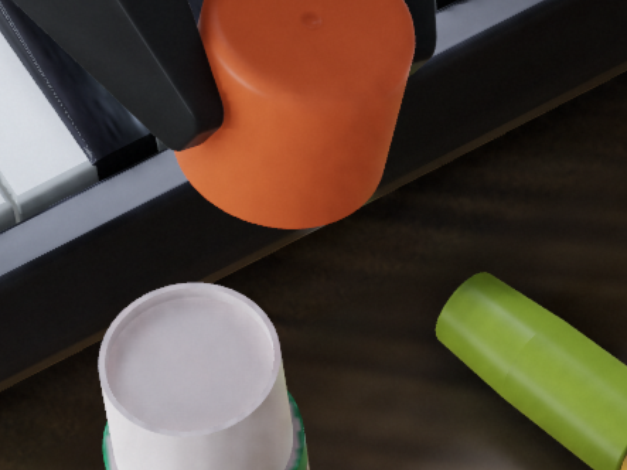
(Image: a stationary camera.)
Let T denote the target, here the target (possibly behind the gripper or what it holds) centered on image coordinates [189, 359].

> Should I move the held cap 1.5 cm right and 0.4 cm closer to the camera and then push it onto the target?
No. That move goes the wrong way. Tilt the held cap's top 14.6 degrees left and 3.9 degrees closer to the camera, pivoting on its leading end. Move the held cap 1.5 cm left and 0.4 cm closer to the camera. Then slide it straight on.
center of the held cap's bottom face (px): (278, 146)
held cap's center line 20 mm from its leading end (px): (306, 37)
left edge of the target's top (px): (98, 373)
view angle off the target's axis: 33.1 degrees
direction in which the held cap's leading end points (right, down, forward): [-0.14, 0.62, 0.77]
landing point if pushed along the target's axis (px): (302, 315)
